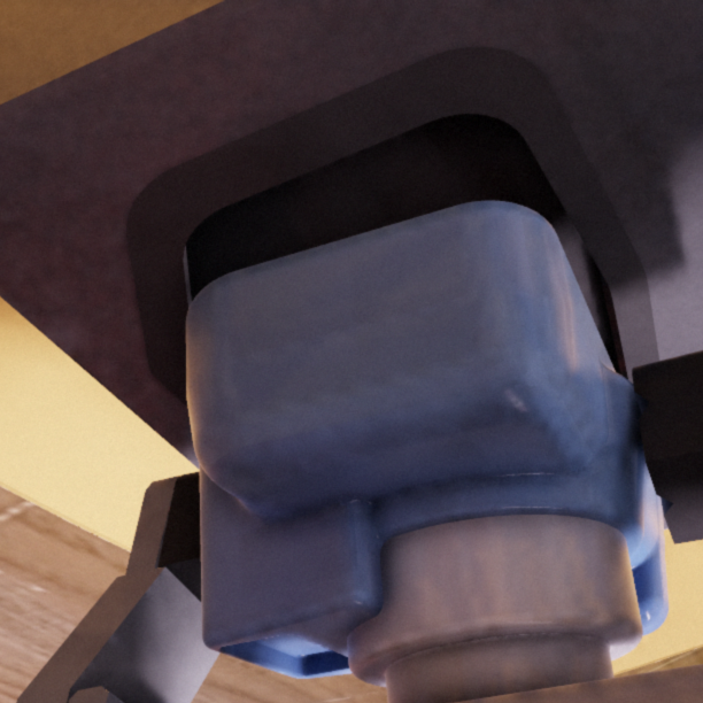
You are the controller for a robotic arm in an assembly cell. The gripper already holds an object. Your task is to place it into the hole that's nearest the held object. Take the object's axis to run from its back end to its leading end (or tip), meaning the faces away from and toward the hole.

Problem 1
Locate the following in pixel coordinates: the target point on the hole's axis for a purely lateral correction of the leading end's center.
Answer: [437, 411]
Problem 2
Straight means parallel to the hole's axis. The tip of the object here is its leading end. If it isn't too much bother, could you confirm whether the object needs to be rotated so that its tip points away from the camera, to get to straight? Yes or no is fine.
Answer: Yes
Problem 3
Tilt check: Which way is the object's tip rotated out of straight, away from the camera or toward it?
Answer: The tip is rotated 10° toward the camera.
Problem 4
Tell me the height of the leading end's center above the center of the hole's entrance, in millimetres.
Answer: 7.1 mm
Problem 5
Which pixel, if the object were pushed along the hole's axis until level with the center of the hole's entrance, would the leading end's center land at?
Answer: [427, 349]
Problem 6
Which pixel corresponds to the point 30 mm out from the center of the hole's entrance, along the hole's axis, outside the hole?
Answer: [465, 549]
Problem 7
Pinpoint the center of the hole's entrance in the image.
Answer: [429, 372]
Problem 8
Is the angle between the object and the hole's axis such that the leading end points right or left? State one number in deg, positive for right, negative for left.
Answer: +4
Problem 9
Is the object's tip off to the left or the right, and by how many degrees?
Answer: The right, 4°
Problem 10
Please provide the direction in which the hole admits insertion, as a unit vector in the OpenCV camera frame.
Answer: [-0.15, -0.82, 0.55]
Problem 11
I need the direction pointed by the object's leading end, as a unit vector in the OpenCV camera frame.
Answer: [-0.10, -0.91, 0.40]
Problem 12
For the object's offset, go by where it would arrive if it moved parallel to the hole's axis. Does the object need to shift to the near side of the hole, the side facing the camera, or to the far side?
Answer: far
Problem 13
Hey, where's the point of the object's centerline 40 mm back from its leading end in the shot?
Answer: [468, 672]
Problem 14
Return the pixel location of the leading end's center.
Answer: [435, 388]
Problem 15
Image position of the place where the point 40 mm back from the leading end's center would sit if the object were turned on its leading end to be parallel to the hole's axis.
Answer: [489, 652]
